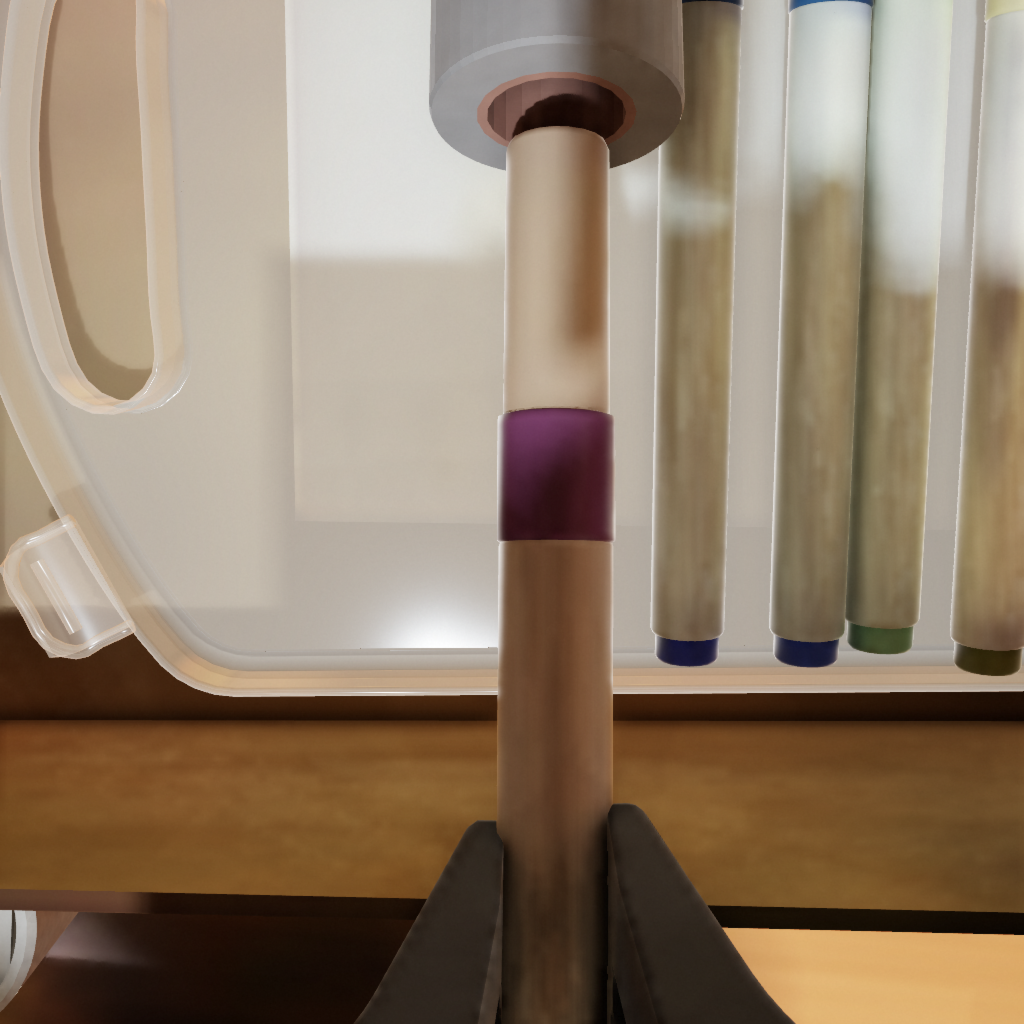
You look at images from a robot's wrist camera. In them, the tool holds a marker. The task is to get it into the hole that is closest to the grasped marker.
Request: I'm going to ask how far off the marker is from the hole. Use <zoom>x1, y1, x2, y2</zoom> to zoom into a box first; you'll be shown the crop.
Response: <zoom>280, 0, 840, 560</zoom>
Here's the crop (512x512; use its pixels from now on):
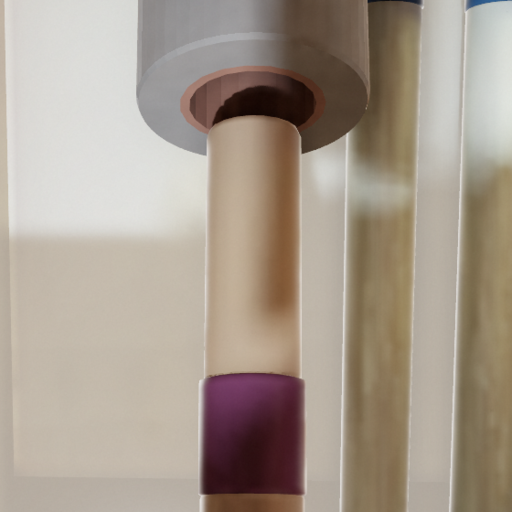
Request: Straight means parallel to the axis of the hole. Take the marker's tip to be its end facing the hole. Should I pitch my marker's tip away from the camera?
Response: Yes.
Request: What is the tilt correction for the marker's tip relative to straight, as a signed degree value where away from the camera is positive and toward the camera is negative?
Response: +7°
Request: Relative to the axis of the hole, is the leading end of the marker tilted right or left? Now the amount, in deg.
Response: 0°
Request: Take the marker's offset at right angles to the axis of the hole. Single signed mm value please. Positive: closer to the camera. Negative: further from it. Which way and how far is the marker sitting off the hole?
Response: 0.7
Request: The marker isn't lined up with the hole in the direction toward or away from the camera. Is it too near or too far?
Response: Too near
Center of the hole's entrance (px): (252, 106)
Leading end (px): (253, 130)
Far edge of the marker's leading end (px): (253, 147)
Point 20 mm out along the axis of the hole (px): (253, 286)
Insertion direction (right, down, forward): [0.00, -0.98, 0.20]
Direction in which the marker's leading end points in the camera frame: [0.01, -1.00, 0.08]
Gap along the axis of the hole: 0.0031 m
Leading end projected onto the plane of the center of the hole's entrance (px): (253, 102)
